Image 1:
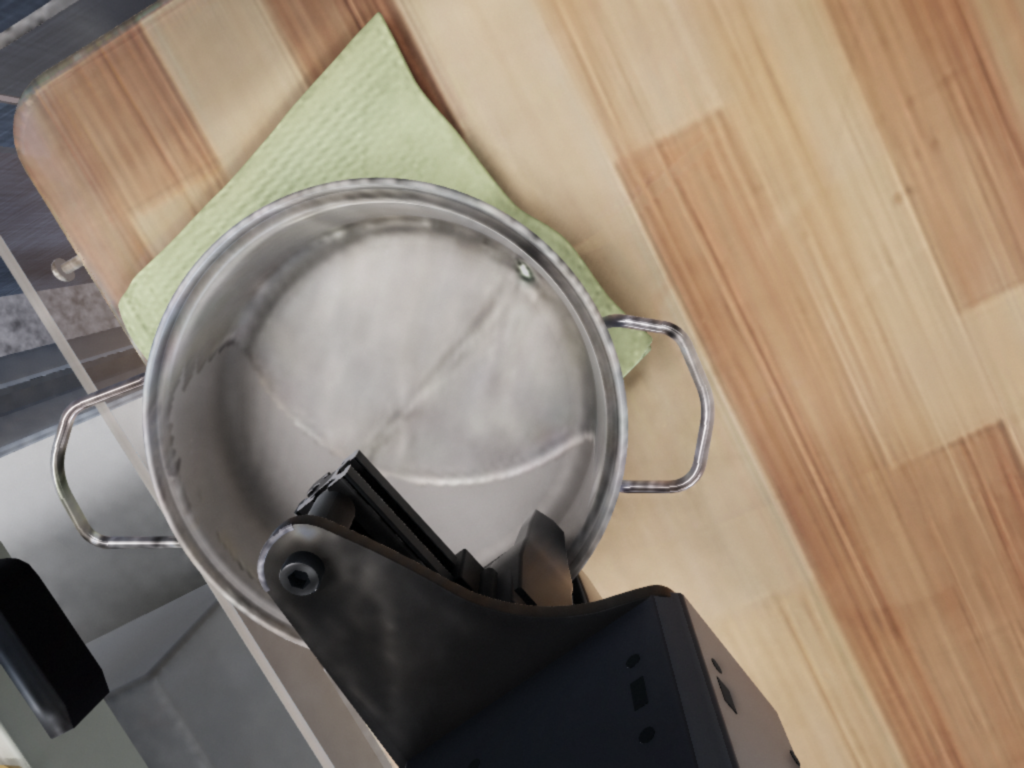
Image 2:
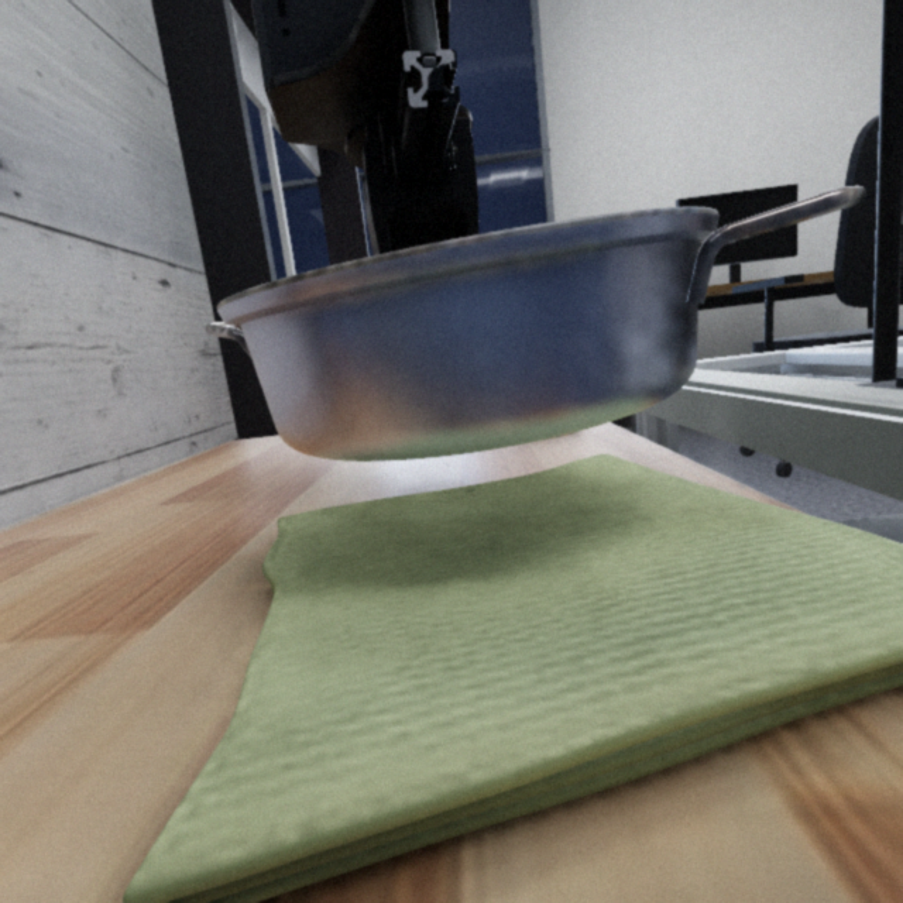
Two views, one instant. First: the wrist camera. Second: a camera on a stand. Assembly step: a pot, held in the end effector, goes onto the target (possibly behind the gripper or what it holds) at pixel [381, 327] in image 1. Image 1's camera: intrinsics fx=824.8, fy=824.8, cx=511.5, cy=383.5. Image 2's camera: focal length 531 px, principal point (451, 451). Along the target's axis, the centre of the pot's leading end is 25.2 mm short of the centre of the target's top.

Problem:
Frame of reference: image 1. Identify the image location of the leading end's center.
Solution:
(408, 407)

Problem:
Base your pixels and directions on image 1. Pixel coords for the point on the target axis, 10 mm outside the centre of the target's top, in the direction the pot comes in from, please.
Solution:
(371, 333)

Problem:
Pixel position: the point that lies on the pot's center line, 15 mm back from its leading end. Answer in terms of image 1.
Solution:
(395, 417)

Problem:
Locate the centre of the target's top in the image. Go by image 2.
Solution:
(518, 539)

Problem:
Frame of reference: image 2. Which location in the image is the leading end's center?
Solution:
(482, 405)

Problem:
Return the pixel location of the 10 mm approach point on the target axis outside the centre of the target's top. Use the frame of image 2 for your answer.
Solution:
(513, 490)

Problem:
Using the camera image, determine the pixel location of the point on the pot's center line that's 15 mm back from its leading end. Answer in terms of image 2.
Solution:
(471, 338)

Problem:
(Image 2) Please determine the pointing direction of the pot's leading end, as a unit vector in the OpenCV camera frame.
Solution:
[0.17, 0.95, 0.25]

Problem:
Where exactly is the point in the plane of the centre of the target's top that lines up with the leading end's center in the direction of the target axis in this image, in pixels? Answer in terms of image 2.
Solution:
(493, 512)

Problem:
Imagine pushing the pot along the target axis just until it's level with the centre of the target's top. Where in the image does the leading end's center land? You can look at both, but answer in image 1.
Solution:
(428, 384)

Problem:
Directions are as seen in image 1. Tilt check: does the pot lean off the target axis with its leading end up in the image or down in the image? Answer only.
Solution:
Down

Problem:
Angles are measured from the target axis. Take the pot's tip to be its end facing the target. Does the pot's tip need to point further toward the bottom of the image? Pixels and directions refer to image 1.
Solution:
No

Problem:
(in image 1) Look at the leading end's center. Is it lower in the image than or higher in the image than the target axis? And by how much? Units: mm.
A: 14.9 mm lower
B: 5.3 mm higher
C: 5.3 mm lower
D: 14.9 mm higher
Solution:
A

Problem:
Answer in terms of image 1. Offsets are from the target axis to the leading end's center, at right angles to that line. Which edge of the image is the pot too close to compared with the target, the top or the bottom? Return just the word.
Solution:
bottom

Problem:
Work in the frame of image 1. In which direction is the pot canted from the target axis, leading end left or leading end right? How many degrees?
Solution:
1.0° left
